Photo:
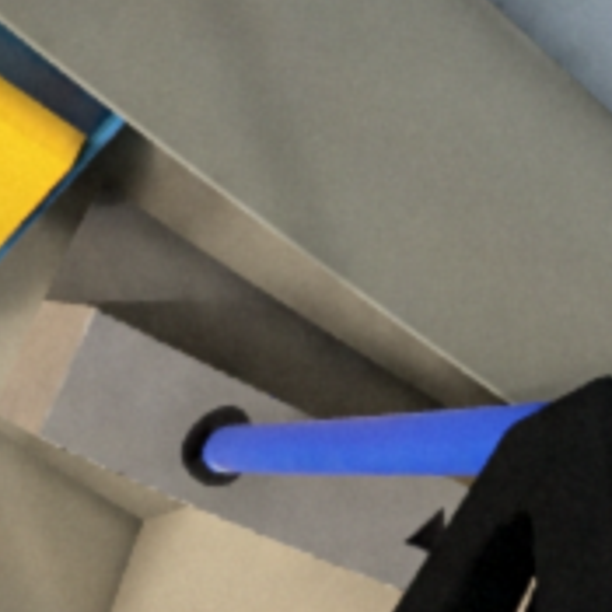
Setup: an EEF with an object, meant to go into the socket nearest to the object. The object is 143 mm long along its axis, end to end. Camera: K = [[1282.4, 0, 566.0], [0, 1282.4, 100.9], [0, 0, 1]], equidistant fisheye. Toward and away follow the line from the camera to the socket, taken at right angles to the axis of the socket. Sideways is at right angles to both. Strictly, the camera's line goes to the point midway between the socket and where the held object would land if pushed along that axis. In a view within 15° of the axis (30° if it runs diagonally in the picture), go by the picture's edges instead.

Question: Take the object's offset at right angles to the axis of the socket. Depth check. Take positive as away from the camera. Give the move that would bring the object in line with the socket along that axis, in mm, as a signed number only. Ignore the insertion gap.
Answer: +4
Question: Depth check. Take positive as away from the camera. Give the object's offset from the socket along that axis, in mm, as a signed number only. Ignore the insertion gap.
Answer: -4
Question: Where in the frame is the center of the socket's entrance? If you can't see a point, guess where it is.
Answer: (219, 444)
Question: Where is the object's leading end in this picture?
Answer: (218, 449)
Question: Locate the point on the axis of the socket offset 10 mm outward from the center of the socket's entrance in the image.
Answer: (242, 452)
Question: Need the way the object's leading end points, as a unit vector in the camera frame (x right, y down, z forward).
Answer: [-0.61, 0.24, 0.76]
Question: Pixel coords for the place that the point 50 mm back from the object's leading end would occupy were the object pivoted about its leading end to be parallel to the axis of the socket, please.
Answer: (367, 500)
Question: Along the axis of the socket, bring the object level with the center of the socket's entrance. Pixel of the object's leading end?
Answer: (195, 441)
